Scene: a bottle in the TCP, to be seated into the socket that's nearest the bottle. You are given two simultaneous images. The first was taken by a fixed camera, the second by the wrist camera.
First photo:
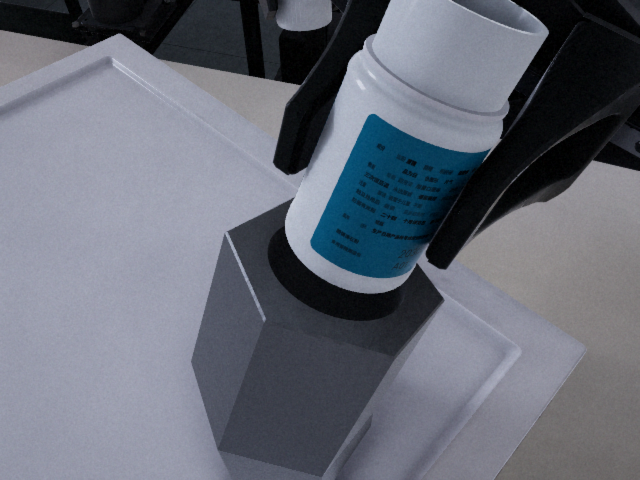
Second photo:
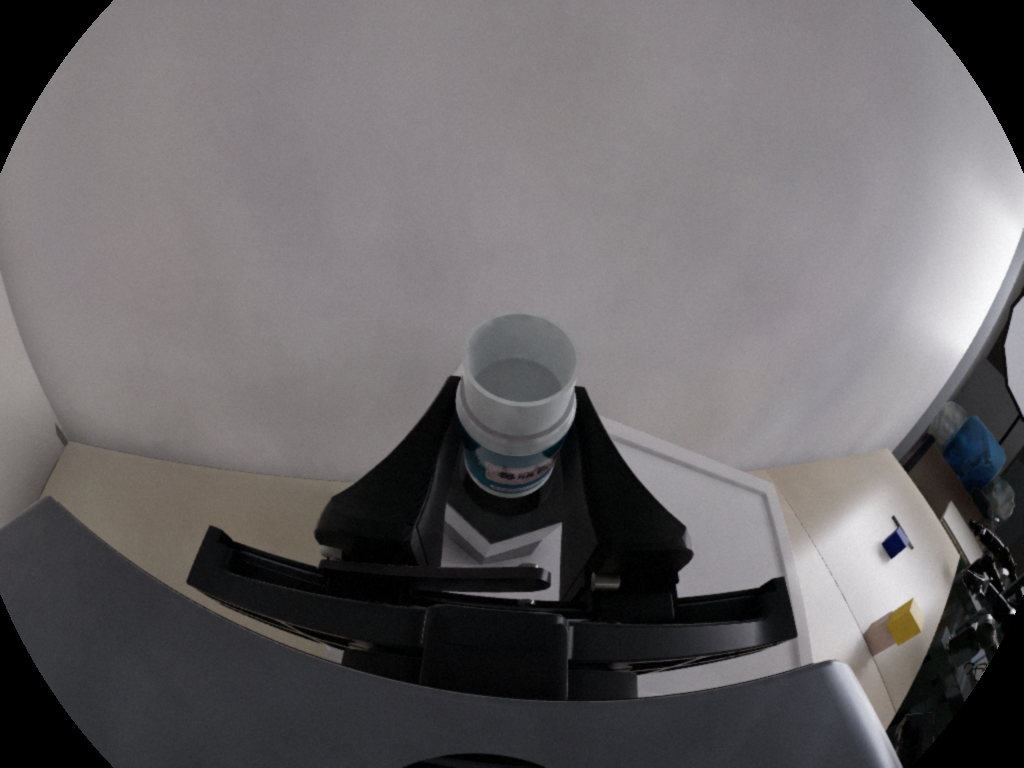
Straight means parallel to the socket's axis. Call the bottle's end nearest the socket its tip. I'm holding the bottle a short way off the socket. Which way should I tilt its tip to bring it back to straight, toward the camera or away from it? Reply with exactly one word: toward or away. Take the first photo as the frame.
toward

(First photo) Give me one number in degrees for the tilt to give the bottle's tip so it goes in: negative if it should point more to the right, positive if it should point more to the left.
-3°

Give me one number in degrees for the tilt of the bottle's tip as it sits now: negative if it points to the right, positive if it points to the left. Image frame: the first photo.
+3°

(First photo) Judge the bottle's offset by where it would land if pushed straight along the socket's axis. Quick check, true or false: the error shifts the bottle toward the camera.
True

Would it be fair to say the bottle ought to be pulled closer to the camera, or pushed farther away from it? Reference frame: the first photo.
pushed
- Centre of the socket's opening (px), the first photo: (338, 265)
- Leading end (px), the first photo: (346, 246)
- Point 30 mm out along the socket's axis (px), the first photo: (376, 179)
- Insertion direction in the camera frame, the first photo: [-0.30, 0.75, 0.58]
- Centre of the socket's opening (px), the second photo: (508, 469)
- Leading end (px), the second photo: (509, 456)
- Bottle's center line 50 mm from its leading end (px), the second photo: (517, 392)
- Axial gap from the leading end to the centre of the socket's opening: 9.2 mm
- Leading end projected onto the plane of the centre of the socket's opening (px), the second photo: (507, 463)
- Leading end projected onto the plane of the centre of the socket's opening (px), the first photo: (336, 270)

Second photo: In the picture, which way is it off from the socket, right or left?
left
